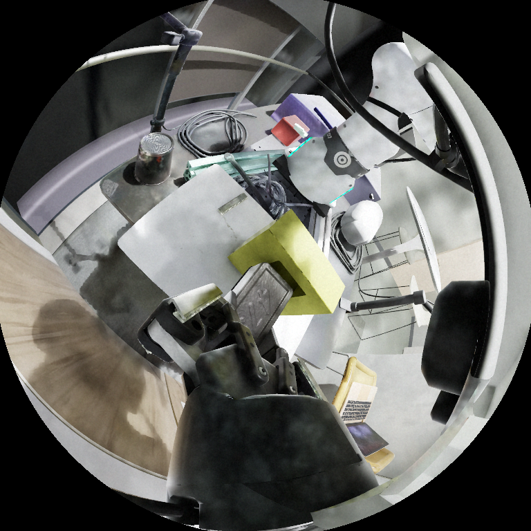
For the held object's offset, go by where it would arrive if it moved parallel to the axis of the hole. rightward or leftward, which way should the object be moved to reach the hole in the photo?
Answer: rightward

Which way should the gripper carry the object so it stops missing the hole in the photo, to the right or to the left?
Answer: It should carry it to the right.

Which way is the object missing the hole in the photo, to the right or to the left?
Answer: It's missing it to the left.

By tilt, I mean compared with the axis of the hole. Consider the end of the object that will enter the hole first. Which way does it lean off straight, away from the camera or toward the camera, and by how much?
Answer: Toward the camera, 3.3°

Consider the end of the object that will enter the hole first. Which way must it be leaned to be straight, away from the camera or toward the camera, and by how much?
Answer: Away from the camera, 3.3°

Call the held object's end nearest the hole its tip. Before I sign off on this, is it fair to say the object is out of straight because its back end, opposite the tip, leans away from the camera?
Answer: Yes

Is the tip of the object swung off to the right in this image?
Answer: No.
